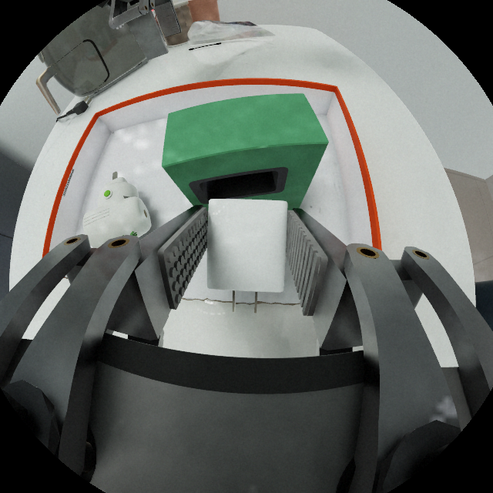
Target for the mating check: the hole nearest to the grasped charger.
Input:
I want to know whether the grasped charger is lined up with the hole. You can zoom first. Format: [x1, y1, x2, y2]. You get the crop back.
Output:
[100, 130, 320, 350]
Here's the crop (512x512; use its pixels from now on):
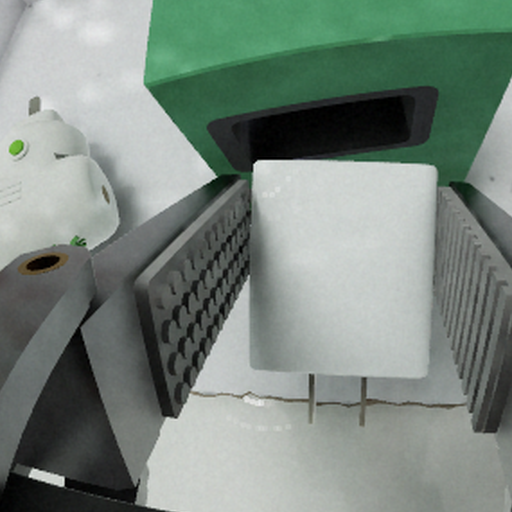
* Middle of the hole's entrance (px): x=326, y=131
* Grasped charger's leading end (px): x=346, y=168
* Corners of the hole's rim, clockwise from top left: x=227, y=123, x=416, y=93, x=409, y=142, x=252, y=166
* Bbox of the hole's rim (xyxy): [227, 93, 416, 166]
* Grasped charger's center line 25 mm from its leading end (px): x=342, y=272
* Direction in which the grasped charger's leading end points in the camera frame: [0.04, -1.00, -0.06]
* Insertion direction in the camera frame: [-0.14, -0.97, 0.21]
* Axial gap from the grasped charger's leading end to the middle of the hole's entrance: 9 mm
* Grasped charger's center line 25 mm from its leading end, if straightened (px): x=361, y=269
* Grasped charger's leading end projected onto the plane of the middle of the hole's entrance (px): x=341, y=137

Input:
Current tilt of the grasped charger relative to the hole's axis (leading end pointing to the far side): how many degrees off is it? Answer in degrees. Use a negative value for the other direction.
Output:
-15

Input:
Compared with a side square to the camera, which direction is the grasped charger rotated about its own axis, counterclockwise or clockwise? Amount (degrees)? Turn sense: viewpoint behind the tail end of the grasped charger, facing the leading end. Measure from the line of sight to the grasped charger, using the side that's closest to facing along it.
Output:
3 degrees counterclockwise

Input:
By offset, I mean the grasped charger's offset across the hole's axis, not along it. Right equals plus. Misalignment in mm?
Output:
3 mm

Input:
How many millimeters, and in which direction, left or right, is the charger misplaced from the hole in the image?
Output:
3 mm, right

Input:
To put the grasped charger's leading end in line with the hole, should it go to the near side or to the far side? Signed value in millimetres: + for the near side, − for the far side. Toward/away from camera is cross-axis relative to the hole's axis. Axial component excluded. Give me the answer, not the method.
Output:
+4

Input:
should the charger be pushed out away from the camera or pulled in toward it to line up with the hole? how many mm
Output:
pulled in toward the camera, 4 mm

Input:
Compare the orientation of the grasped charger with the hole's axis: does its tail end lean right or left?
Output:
Left

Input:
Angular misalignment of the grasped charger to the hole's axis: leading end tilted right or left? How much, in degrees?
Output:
11 degrees right
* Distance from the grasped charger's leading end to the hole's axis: 5 mm
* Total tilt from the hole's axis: 18 degrees
